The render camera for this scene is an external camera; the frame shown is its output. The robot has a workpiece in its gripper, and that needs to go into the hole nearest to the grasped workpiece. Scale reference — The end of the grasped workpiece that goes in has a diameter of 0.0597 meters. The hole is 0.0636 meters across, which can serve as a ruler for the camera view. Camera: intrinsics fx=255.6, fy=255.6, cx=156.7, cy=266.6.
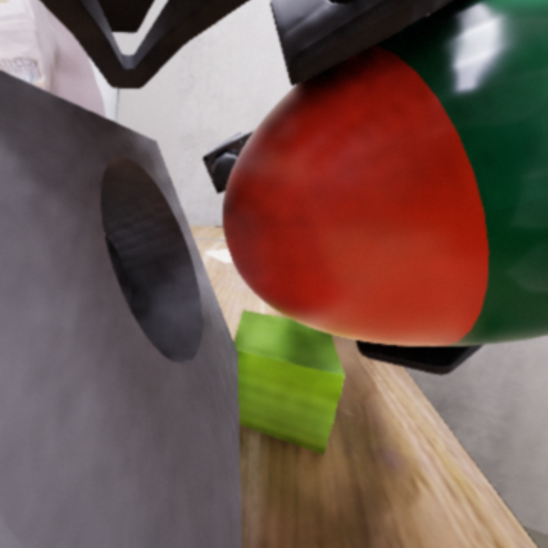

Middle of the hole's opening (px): [165, 257]
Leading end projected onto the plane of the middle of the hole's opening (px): [160, 271]
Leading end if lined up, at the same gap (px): [227, 235]
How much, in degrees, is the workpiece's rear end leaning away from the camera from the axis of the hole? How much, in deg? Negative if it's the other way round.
0.2
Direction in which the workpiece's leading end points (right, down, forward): [-0.88, 0.30, 0.37]
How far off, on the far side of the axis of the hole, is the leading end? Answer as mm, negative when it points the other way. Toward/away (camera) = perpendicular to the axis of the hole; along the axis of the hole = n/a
-8.0
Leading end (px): [228, 249]
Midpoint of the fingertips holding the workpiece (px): [378, 246]
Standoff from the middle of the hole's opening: 19.7 mm
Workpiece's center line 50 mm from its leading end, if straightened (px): [496, 163]
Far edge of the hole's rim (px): [189, 250]
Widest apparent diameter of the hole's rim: 217 px
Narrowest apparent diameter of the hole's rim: 77 px
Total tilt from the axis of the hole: 0.3°
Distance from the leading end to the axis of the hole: 8.8 mm
